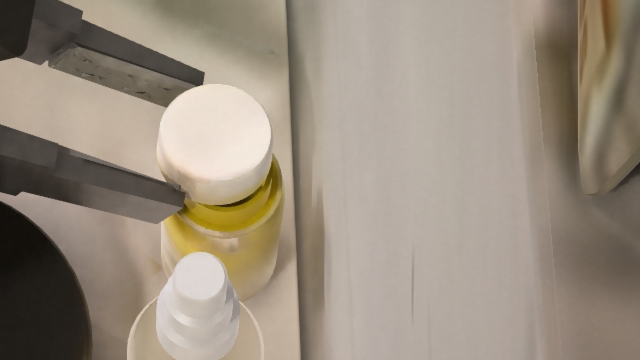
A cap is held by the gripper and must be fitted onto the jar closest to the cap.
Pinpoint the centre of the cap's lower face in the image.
[214, 155]

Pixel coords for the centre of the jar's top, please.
[225, 167]

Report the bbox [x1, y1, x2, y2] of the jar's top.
[178, 124, 272, 211]

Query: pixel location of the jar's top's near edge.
[222, 212]

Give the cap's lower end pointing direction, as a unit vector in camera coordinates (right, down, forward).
[-0.09, 0.45, 0.89]

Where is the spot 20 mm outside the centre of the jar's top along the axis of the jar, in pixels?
[227, 140]

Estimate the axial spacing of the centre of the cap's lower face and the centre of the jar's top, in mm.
5 mm

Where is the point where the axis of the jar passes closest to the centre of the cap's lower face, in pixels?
[226, 160]

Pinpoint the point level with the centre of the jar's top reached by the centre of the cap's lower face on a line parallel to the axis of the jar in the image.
[213, 162]

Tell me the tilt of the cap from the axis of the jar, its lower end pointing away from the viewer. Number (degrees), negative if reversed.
-6

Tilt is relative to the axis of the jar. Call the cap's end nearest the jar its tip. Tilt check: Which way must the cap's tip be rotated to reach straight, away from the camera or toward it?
The tip must be rotated 6° away from the camera.

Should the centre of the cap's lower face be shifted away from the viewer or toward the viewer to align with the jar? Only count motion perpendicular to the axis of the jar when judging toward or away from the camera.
Toward

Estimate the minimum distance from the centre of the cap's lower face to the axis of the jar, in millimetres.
4 mm
